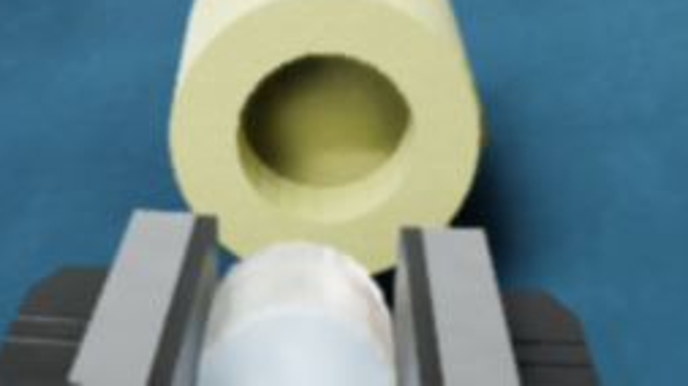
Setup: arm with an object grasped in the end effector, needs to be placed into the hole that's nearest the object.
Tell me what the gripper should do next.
Swing the object's rear end 7° further from the camera, pivoting on its leading end. Shift the object 3 mm to the right and 1 mm nearer to the camera. Then guide it straight in.
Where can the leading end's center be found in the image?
(296, 331)
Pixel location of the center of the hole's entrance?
(326, 138)
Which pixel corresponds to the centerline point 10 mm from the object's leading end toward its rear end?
(295, 374)
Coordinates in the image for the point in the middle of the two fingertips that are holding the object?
(301, 367)
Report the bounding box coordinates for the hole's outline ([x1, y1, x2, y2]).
[236, 53, 415, 223]
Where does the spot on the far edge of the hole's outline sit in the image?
(327, 223)
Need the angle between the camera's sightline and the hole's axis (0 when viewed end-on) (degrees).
20°
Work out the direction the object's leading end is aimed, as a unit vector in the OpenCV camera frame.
[-0.02, -0.11, 0.99]
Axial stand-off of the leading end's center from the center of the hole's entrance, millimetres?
42 mm
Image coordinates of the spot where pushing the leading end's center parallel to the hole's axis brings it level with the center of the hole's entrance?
(297, 152)
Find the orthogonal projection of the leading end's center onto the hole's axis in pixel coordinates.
(333, 315)
